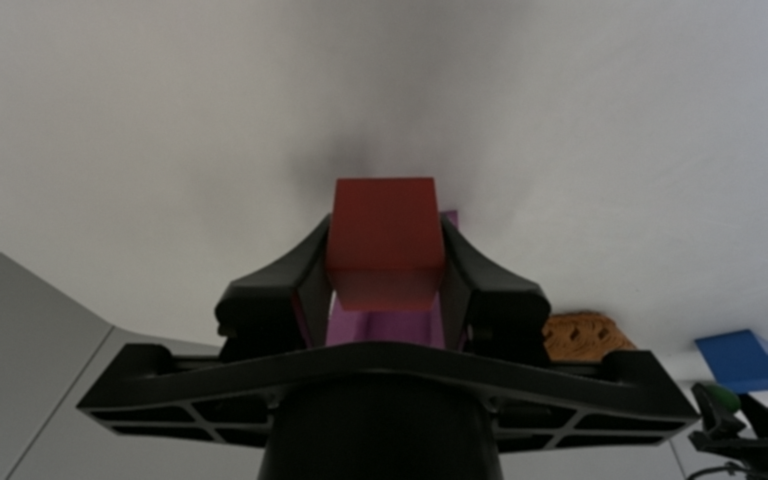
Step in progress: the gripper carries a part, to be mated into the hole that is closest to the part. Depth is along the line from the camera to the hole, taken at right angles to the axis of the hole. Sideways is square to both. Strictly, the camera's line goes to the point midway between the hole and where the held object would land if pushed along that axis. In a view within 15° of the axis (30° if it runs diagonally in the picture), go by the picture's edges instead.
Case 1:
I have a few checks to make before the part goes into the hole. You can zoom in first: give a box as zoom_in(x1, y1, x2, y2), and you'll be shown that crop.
zoom_in(280, 140, 520, 380)
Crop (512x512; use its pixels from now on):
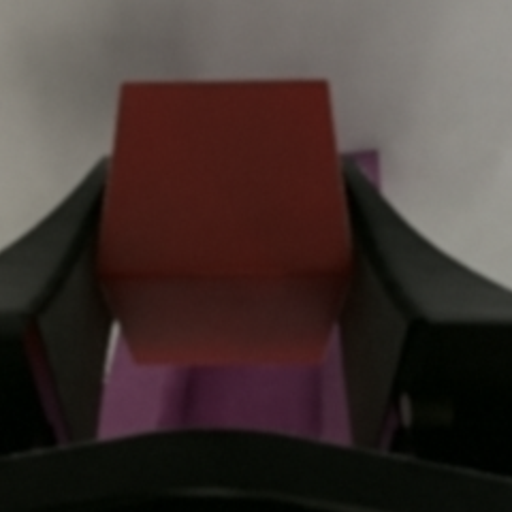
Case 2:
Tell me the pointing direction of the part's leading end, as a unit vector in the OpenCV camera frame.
[0.02, 0.55, 0.84]
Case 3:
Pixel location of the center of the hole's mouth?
[242, 356]
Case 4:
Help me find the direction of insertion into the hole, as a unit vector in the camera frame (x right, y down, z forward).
[0.25, 0.62, 0.74]
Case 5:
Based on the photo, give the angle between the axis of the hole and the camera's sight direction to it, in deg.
30 deg
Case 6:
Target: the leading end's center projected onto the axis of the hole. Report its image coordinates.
[213, 298]
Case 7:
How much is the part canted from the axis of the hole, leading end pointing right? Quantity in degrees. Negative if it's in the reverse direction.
-10
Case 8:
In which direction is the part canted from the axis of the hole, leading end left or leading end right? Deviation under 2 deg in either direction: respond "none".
Left
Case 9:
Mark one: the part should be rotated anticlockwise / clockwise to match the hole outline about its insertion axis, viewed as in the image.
clockwise
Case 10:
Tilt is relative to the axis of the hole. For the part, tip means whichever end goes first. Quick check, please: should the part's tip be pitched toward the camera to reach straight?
Yes
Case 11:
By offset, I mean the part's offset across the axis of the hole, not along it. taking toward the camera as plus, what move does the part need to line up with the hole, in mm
+4.0 mm
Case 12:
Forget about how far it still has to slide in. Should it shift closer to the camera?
Yes
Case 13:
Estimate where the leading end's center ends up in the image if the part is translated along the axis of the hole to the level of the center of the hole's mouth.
[254, 337]
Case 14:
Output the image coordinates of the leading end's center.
[227, 277]
